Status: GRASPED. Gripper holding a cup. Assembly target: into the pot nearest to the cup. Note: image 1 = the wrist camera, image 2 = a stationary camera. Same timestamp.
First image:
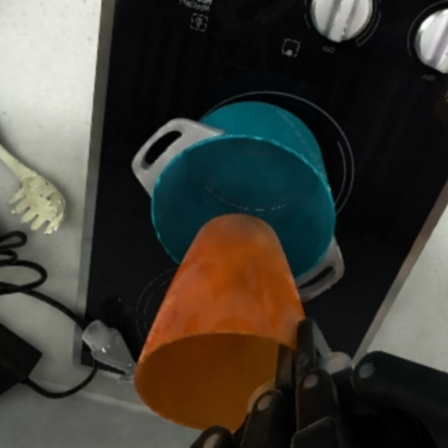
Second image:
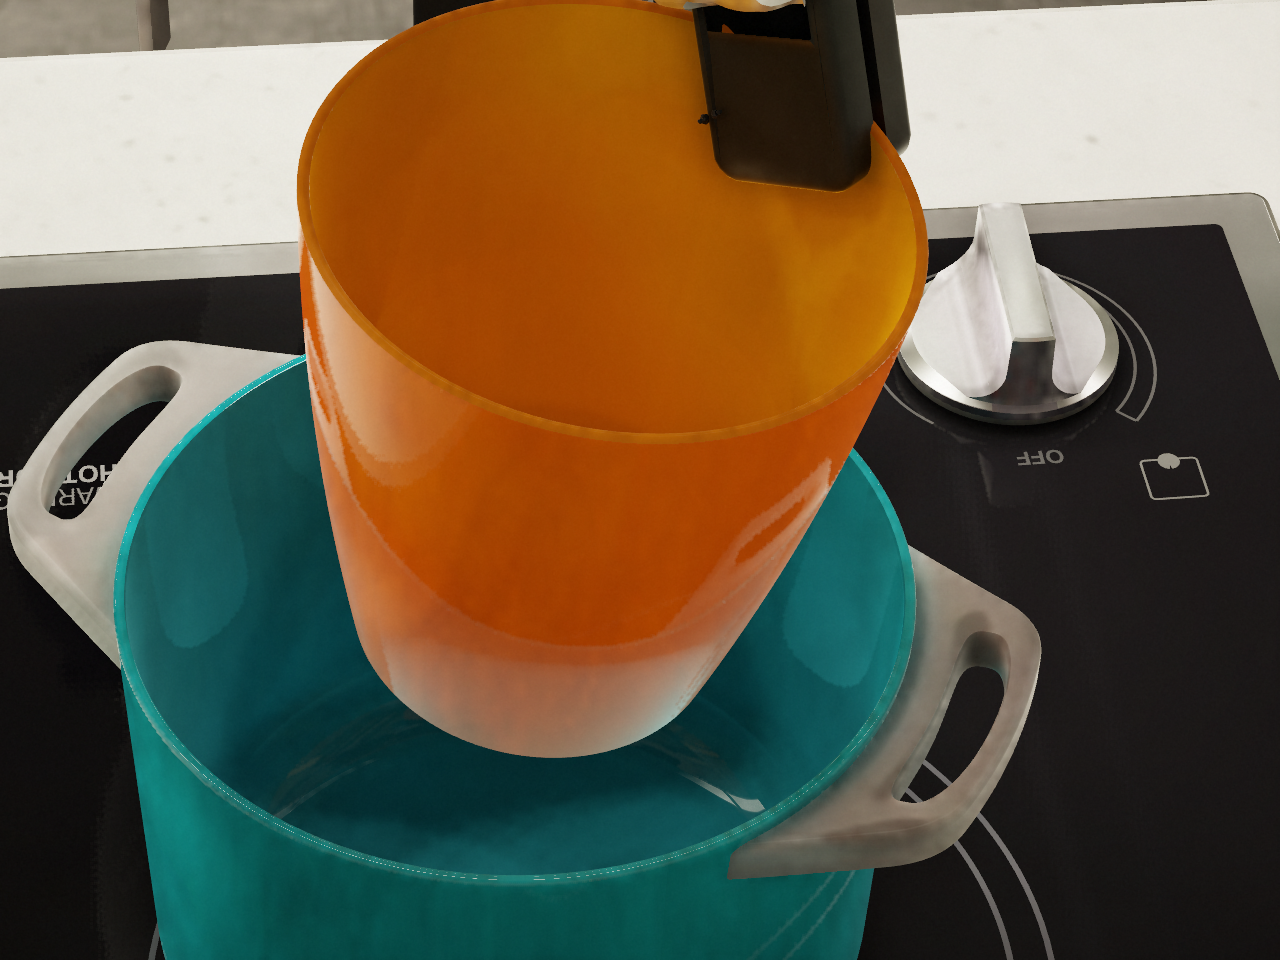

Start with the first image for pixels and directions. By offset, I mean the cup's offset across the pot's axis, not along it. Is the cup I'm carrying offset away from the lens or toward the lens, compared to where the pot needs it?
It's offset away from the lens.
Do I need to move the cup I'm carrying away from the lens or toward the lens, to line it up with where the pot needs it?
I need to move it toward the lens.
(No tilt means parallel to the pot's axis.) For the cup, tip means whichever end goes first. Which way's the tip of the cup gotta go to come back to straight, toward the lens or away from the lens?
Away
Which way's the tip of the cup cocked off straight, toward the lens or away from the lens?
Toward
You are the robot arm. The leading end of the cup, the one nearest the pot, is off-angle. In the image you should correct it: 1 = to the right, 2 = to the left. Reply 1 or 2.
1
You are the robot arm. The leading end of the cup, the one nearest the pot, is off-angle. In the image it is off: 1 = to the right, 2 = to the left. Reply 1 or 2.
2
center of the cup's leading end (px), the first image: [237, 244]
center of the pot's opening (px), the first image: [241, 220]
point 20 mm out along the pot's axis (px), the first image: [237, 241]
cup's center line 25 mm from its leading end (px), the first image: [234, 278]
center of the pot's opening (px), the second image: [515, 575]
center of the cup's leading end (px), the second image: [535, 615]
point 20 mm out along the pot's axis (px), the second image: [516, 472]
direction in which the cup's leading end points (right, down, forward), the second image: [-0.14, 0.66, 0.74]
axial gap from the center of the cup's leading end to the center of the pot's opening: 5.7 mm
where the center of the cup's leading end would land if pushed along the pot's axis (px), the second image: [534, 644]
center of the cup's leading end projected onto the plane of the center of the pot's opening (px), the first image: [238, 237]
